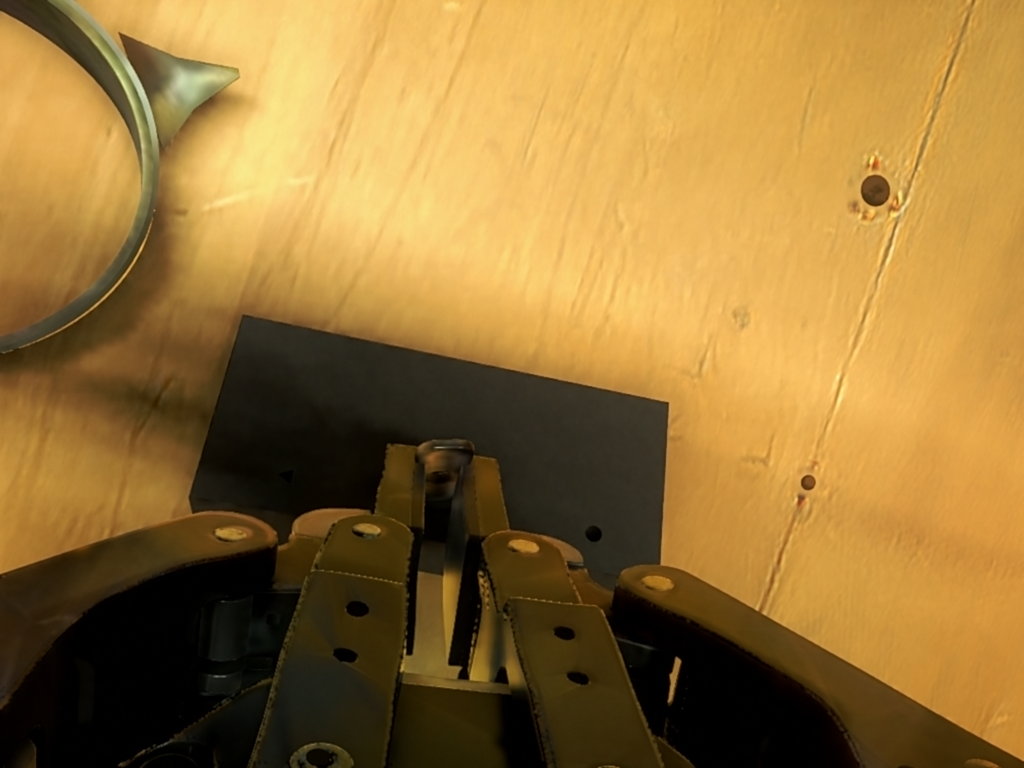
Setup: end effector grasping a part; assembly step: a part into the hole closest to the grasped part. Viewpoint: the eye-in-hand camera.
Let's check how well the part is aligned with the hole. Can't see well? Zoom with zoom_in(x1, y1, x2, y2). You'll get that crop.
zoom_in(340, 410, 490, 560)
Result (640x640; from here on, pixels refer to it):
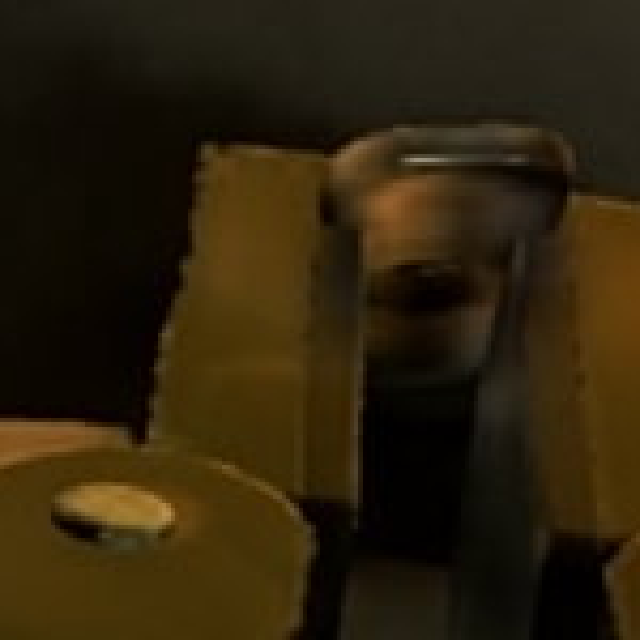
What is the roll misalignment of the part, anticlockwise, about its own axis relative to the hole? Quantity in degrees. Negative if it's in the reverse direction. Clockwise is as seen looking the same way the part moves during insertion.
13
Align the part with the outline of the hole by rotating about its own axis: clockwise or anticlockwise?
clockwise
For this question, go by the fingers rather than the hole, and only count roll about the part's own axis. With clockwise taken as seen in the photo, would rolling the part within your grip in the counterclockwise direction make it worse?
Yes
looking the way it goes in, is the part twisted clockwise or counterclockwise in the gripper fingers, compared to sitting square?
counterclockwise
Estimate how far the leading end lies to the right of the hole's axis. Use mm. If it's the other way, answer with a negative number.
-2.7
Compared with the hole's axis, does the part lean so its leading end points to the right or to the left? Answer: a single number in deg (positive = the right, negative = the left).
0
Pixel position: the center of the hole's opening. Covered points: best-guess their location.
[440, 406]
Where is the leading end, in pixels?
[388, 372]
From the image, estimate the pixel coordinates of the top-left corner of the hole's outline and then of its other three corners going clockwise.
[321, 347], [571, 395], [560, 465], [308, 418]
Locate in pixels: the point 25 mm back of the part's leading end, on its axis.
[462, 151]
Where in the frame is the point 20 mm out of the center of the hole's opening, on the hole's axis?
[506, 240]
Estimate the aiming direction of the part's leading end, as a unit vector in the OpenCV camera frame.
[-0.19, 0.45, 0.87]
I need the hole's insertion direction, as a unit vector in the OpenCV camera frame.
[-0.20, 0.45, 0.87]
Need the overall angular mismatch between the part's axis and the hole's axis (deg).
0°
